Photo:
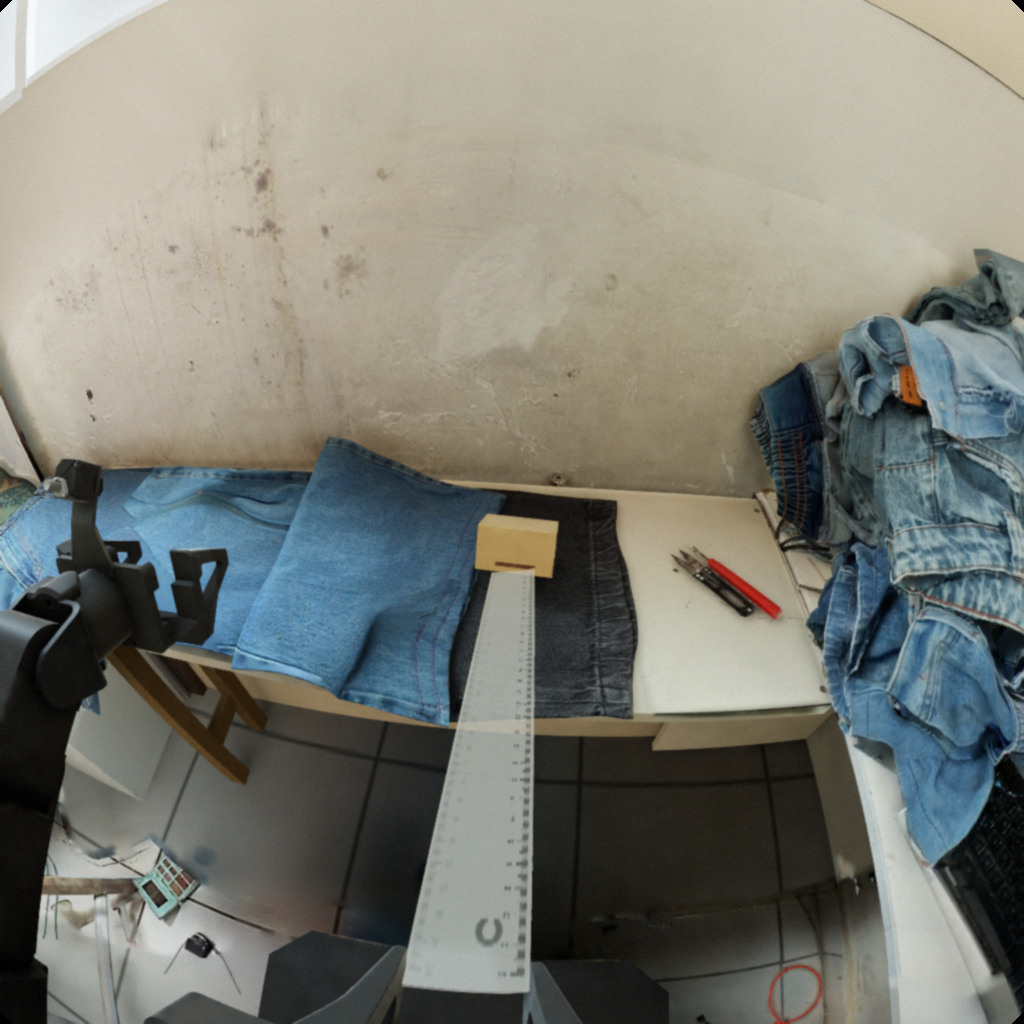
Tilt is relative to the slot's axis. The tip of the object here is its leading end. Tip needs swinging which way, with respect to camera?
Away from the camera.
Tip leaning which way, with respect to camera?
Toward the camera.
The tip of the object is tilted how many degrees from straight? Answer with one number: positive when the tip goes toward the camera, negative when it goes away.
+1.5°
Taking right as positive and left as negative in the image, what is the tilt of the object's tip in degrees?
-5.0°
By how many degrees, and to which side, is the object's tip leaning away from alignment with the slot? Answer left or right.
5.0 degrees, left
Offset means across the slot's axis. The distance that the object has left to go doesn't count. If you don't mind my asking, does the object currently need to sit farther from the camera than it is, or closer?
farther
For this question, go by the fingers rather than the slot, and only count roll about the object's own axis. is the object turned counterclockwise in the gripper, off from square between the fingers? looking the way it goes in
yes
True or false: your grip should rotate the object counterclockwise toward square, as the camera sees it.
False
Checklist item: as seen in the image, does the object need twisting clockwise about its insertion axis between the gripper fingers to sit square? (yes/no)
Yes
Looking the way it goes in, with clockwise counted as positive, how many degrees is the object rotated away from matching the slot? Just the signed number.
-10.0
